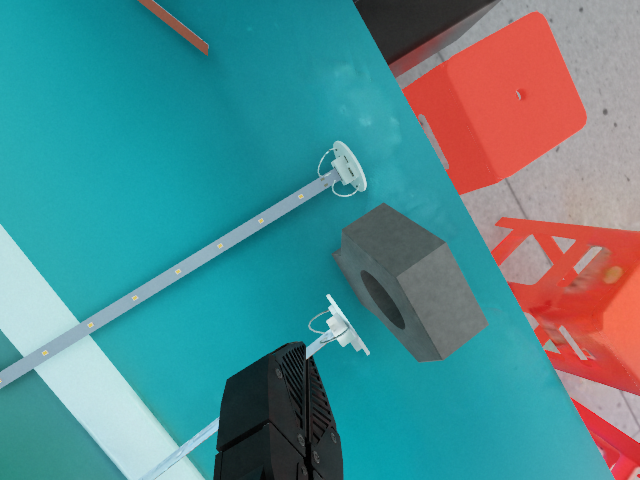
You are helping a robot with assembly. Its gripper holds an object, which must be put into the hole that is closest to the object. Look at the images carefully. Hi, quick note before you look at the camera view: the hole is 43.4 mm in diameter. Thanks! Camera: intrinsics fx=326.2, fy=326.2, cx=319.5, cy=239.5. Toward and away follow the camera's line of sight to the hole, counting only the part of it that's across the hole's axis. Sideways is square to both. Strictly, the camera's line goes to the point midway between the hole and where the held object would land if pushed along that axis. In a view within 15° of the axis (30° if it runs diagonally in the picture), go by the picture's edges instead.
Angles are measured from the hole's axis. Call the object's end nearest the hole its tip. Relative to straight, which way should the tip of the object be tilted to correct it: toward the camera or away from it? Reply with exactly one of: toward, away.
away
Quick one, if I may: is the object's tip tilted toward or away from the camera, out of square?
Toward
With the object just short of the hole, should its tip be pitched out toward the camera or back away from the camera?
Back away from the camera
